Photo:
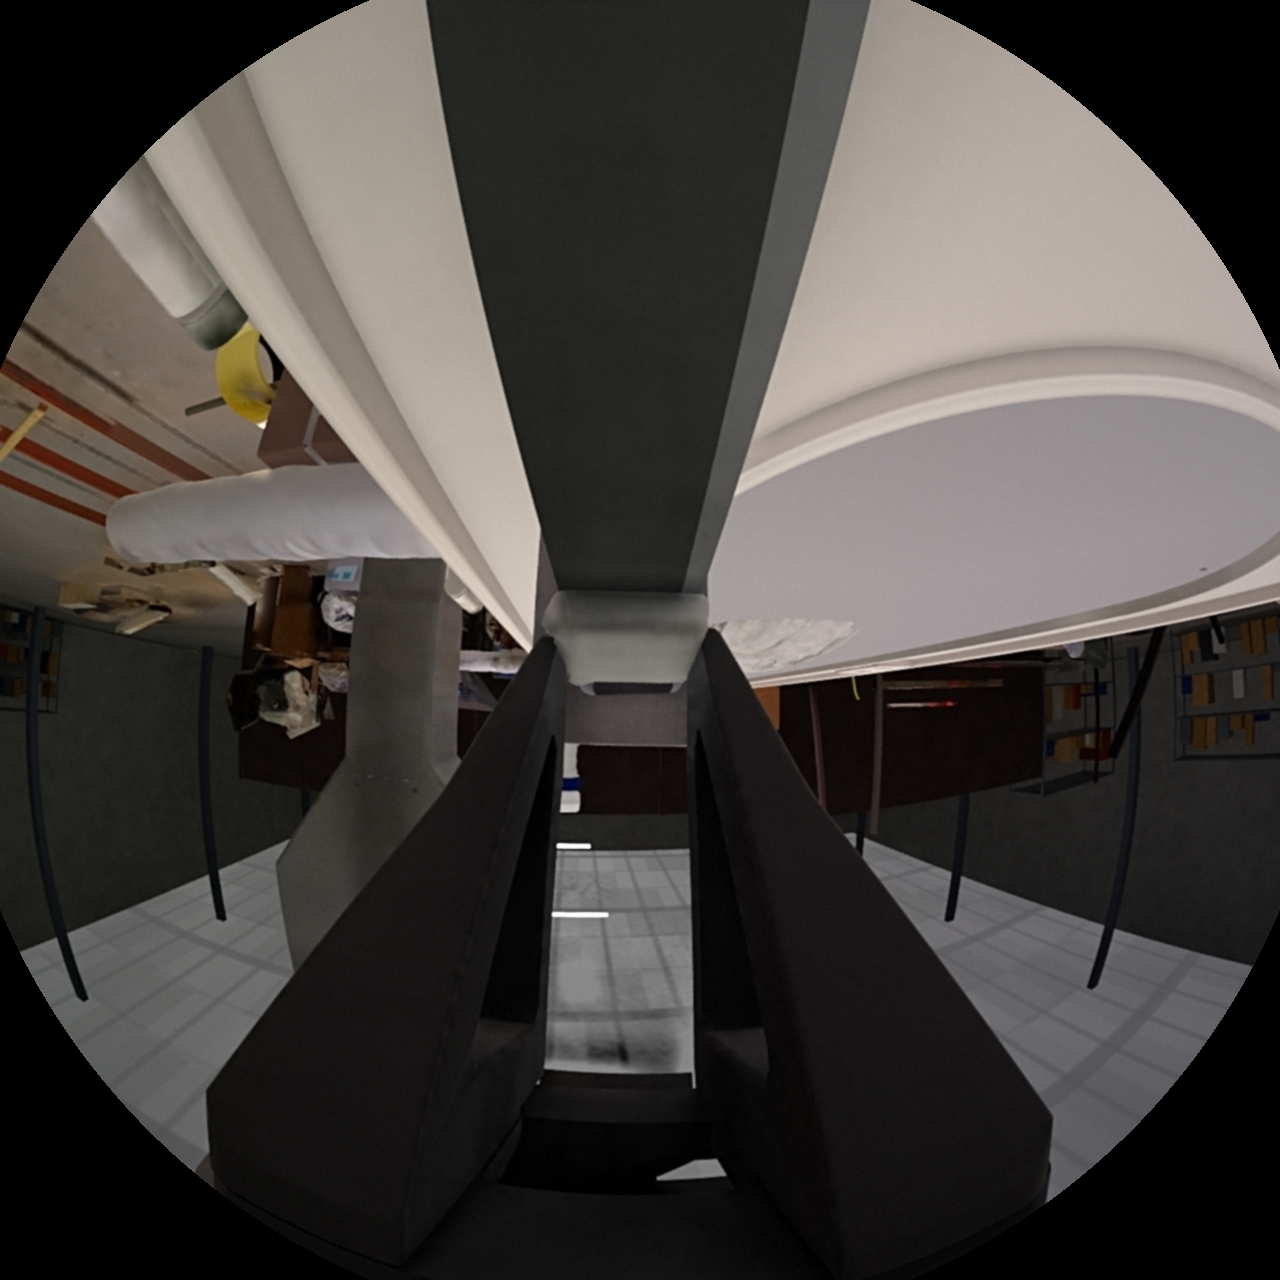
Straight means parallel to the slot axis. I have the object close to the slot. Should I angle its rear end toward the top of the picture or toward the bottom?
Bottom
